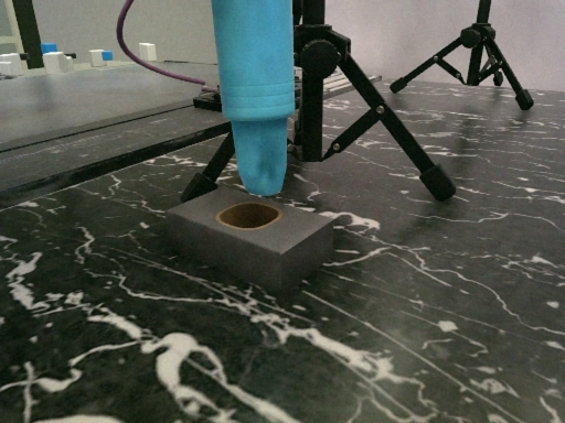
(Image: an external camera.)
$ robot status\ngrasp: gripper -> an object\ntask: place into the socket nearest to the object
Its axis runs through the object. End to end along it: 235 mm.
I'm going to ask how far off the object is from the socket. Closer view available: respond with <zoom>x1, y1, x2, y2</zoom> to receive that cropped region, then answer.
<zoom>170, 50, 420, 300</zoom>
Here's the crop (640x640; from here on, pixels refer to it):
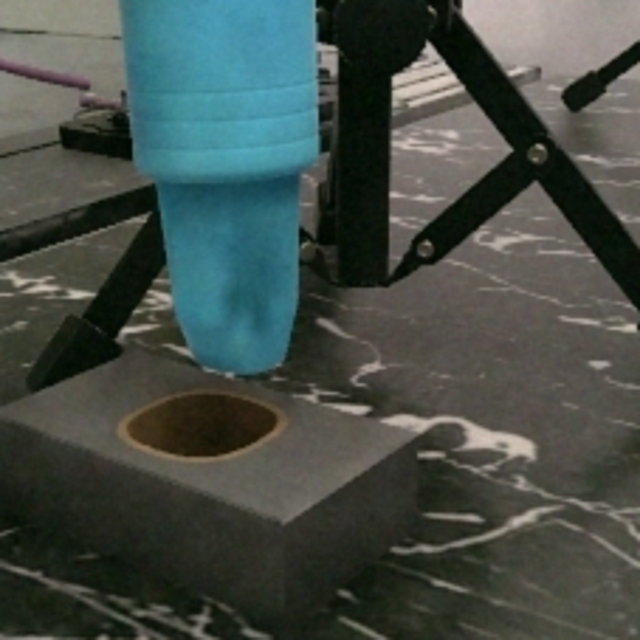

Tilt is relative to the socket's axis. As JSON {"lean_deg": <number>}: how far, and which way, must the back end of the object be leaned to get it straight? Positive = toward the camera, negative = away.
{"lean_deg": 3.0}

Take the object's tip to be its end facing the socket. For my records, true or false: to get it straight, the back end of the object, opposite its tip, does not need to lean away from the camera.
True

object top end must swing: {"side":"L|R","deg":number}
{"side":"R","deg":1.7}

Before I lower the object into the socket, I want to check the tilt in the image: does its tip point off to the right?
Yes

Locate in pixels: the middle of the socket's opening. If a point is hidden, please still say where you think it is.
(202, 423)

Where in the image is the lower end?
(239, 361)

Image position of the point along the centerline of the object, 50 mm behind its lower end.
(222, 80)

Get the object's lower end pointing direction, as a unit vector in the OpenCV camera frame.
[0.04, 0.93, 0.37]

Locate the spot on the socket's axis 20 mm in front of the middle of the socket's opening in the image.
(198, 322)

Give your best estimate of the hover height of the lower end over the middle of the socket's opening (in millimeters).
11.7 mm

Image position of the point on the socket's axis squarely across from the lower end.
(200, 365)

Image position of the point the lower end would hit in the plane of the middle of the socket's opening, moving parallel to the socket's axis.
(241, 419)
